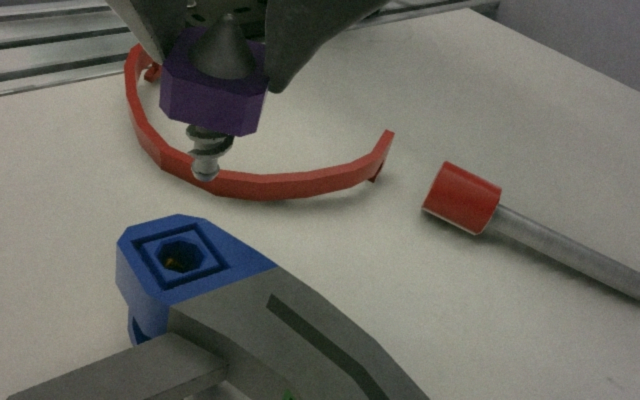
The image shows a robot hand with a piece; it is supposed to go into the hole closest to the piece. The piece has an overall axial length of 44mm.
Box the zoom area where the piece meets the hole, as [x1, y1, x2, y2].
[0, 10, 330, 340]
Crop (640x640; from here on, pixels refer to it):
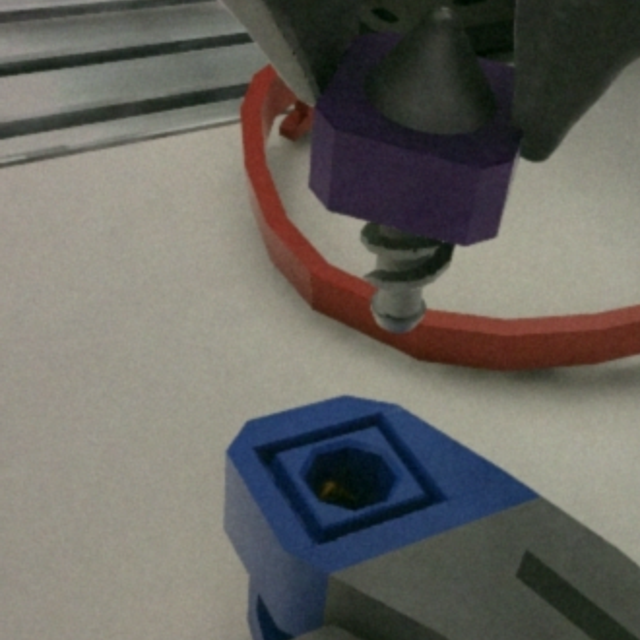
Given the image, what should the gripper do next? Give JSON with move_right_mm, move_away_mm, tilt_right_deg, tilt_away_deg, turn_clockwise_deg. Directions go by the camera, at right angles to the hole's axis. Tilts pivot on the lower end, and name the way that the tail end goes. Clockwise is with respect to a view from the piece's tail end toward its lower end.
{"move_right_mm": -3.1, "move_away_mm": -2.2, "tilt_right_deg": 0, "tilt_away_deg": 7, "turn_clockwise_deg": 0}
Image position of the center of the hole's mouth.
x=351, y=473
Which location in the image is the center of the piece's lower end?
x=396, y=320
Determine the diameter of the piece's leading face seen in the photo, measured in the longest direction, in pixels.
49 px
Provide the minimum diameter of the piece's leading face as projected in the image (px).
33 px
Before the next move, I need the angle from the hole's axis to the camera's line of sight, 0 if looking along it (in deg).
45 degrees
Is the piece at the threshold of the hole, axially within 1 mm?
No
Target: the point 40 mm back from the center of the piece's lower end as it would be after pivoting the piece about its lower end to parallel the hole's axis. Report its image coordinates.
x=438, y=24
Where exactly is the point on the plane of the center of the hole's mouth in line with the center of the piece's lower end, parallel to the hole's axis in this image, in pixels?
x=375, y=465
